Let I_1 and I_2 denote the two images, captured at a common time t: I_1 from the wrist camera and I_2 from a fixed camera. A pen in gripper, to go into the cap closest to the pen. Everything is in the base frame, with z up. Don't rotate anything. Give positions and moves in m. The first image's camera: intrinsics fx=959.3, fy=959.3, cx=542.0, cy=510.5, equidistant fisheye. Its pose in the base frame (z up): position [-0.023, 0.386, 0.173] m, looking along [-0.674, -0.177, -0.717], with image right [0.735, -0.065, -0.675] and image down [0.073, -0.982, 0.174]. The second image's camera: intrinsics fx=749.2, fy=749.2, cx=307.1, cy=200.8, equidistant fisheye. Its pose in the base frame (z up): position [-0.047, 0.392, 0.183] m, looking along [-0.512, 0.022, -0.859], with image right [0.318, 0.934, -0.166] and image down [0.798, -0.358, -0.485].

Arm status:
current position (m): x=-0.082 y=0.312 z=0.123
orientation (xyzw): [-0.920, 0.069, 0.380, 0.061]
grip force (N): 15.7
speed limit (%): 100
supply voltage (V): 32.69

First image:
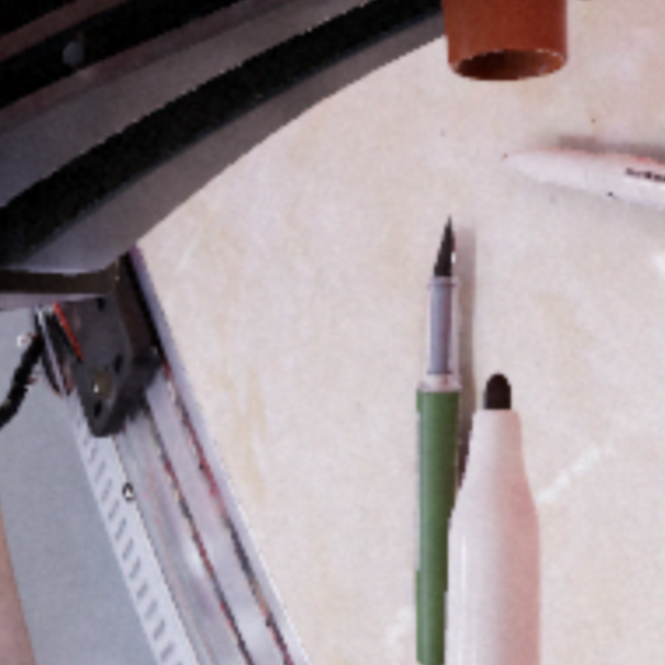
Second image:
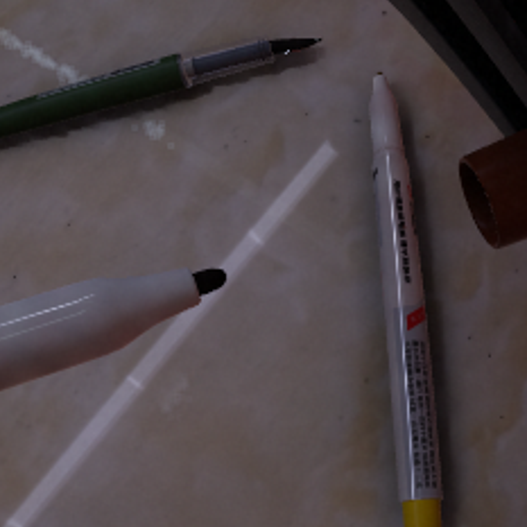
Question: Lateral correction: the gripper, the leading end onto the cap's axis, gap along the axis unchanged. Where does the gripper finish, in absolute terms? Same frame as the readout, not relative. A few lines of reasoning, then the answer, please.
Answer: Now at x=-0.082 y=0.312 z=0.123
Move by x=0.002 y=0.000 z=-0.002
x: -0.082 + 0.002 = -0.080
y: 0.312 + 0.000 = 0.312
z: 0.123 - 0.002 = 0.121
Answer: x=-0.080 y=0.312 z=0.121
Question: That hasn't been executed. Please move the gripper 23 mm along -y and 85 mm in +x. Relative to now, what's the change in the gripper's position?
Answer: x=0.085 y=-0.023 z=0.000
